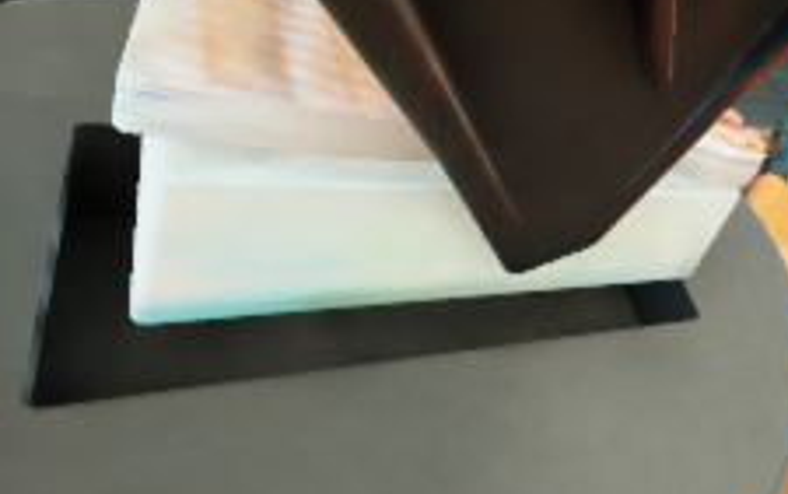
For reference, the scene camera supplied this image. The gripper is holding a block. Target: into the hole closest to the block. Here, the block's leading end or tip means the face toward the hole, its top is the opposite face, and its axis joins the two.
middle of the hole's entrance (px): (441, 237)
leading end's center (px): (461, 209)
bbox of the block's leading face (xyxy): [127, 112, 690, 331]
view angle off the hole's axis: 46 degrees
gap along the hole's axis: 1 mm
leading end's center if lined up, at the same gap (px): (443, 231)
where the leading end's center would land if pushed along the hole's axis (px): (459, 215)
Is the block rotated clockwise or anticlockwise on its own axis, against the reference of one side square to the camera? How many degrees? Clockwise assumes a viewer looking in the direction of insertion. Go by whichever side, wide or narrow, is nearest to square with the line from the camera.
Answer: anticlockwise, 23 degrees
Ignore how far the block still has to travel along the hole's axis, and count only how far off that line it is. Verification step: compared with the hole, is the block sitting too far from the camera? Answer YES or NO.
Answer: YES
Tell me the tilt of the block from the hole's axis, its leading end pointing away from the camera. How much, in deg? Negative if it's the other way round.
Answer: 0
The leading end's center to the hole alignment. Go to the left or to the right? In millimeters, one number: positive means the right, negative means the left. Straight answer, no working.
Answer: -1
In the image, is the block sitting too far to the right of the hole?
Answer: Yes
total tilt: 0 degrees
